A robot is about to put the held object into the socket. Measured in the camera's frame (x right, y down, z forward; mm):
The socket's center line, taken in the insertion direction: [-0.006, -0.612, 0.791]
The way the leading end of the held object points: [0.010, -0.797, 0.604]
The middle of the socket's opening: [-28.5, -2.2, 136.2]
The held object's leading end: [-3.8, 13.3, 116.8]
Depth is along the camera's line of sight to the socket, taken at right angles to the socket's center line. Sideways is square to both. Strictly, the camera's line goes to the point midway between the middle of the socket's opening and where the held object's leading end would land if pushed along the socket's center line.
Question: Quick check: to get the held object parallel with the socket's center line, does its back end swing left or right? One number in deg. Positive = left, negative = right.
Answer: 2

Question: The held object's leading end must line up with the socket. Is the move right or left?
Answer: left

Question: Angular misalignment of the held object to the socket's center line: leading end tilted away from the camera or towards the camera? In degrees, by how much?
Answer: 15° towards
